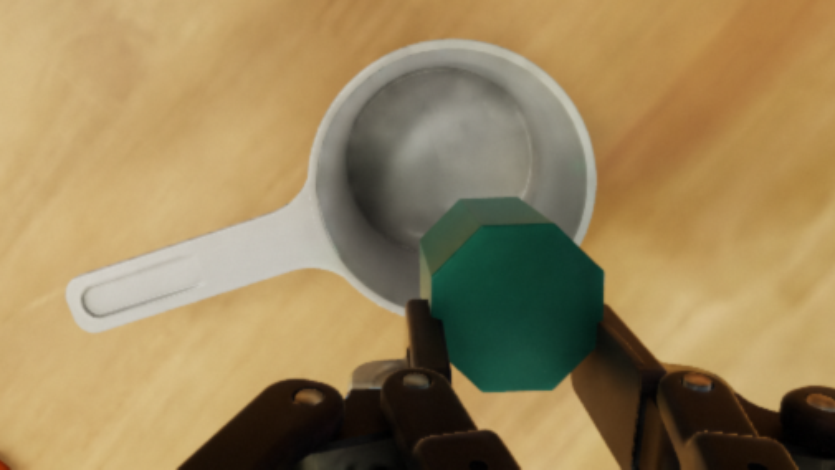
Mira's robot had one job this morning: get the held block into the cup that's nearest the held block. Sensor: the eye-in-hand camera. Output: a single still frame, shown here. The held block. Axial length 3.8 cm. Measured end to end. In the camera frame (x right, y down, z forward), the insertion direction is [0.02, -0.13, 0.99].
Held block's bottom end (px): (488, 265)
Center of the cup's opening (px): (451, 185)
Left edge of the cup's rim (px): (316, 185)
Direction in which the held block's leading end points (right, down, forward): [-0.02, -0.11, 0.99]
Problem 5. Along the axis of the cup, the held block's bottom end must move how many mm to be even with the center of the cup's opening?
Hard to tell from nearly end-on: about 10 to 31 mm. A side view would settle it.
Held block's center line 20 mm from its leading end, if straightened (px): (499, 287)
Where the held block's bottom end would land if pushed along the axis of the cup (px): (479, 246)
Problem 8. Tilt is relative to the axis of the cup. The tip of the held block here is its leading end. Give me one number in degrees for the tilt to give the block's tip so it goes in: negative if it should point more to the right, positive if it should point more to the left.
-2°
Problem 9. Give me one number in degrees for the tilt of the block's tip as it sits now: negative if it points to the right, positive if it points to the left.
+2°
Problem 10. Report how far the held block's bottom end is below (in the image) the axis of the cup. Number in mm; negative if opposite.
18
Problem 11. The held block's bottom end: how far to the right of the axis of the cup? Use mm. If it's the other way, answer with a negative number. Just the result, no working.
9
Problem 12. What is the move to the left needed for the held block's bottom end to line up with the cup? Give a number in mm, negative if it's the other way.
9
